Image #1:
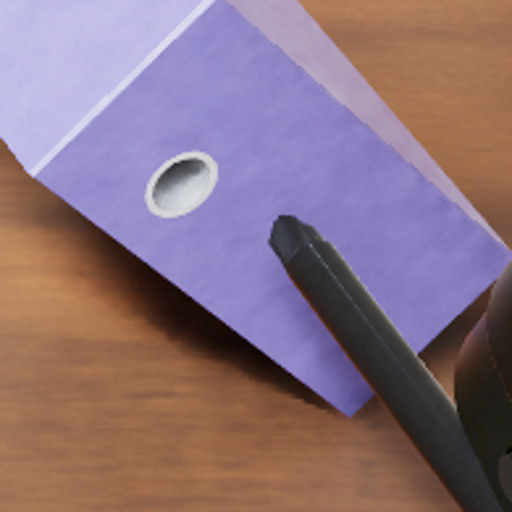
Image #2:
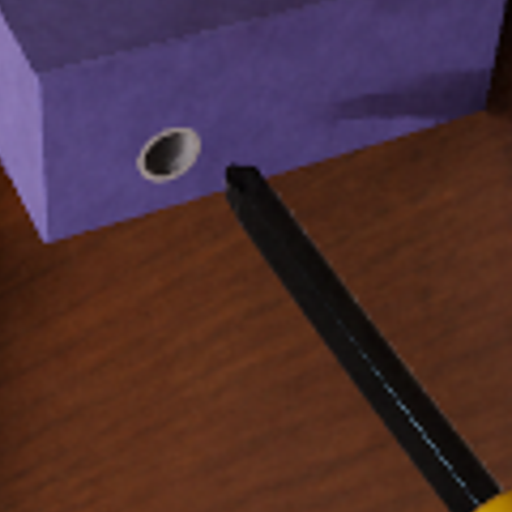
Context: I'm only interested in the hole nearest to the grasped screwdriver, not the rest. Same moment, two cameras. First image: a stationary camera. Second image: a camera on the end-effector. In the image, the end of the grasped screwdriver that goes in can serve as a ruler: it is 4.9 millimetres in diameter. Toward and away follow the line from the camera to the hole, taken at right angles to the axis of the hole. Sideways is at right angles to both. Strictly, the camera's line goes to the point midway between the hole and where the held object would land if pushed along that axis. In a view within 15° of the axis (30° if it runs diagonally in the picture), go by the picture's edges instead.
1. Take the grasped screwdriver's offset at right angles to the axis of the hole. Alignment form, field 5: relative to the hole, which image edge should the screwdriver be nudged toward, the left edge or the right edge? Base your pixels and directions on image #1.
Left edge
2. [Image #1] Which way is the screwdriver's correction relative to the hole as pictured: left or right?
Left
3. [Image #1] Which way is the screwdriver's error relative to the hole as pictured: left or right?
Right
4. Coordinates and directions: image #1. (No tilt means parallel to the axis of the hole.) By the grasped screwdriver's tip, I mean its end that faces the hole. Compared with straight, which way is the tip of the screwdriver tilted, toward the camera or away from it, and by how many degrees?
Toward the camera, 2°
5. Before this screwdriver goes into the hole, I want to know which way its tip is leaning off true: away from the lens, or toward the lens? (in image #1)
Toward the lens
